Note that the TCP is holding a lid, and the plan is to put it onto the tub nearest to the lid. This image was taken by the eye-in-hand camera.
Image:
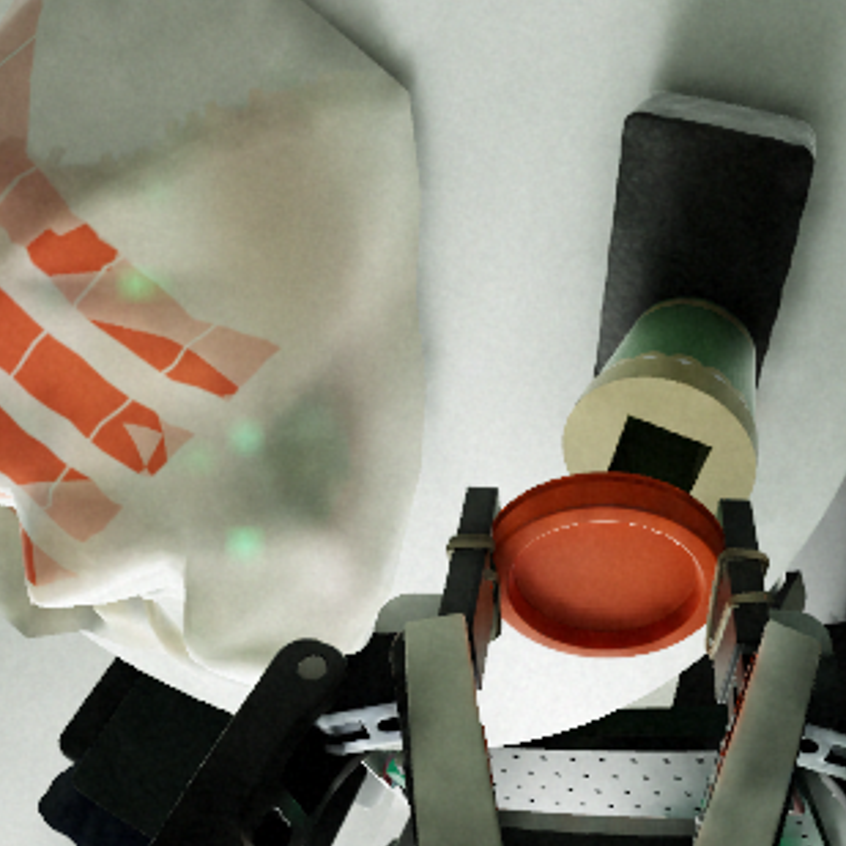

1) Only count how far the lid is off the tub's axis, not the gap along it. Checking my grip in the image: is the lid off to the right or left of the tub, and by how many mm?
Left, 3.7 mm
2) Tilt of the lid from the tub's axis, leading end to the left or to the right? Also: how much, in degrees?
Left, 13 degrees
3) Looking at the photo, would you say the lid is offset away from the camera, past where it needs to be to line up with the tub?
Yes
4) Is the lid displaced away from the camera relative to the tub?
Yes
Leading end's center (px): [605, 564]
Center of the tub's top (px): [657, 462]
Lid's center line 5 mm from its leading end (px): [605, 582]
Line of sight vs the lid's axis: 48 degrees
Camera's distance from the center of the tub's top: 17.3 cm
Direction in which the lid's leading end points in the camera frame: [0.06, -0.67, 0.74]
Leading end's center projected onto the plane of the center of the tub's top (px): [636, 475]
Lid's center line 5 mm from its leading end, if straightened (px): [599, 581]
